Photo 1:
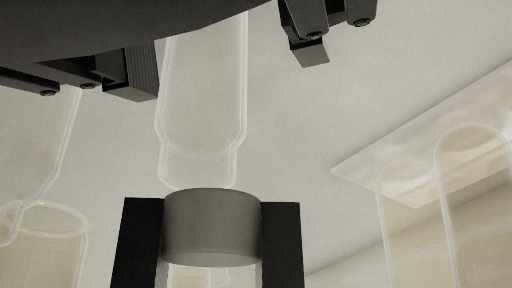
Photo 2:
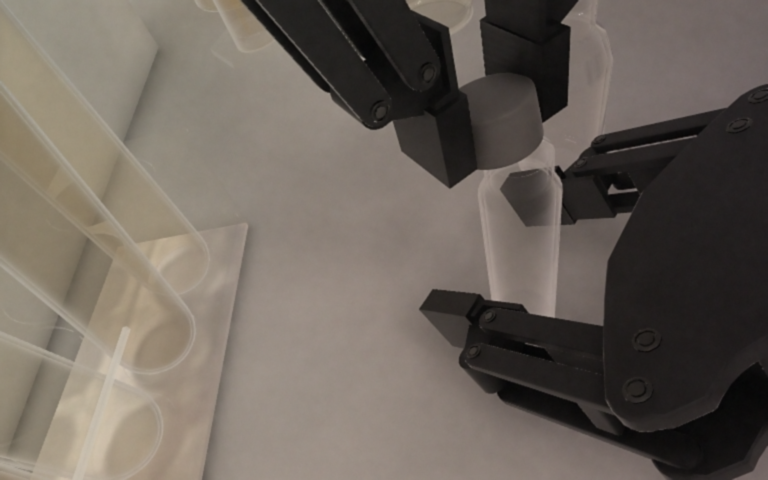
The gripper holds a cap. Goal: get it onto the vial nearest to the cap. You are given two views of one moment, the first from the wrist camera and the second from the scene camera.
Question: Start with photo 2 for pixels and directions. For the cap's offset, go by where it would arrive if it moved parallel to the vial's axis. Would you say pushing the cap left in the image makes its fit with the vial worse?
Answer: Yes
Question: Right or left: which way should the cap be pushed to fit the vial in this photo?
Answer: It should be pushed to the right.
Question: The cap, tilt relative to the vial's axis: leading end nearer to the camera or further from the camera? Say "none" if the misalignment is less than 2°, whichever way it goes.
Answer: Nearer
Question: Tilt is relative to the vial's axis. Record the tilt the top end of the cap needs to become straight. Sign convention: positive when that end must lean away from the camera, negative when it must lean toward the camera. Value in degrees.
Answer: -10°
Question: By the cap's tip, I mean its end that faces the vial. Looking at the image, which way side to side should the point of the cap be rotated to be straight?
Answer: Left
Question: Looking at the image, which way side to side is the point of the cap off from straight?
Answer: Right
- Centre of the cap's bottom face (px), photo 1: [212, 201]
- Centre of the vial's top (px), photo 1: [196, 182]
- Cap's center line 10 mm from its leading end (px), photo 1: [210, 249]
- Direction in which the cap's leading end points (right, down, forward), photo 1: [0.01, -0.92, 0.38]
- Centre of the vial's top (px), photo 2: [517, 150]
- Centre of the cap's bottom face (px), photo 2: [498, 143]
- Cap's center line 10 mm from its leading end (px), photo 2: [488, 105]
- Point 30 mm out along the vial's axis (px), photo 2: [511, 30]
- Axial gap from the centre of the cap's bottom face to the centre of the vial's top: 0.003 m
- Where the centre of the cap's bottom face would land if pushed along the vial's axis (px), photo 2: [499, 153]
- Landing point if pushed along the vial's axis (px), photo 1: [213, 188]
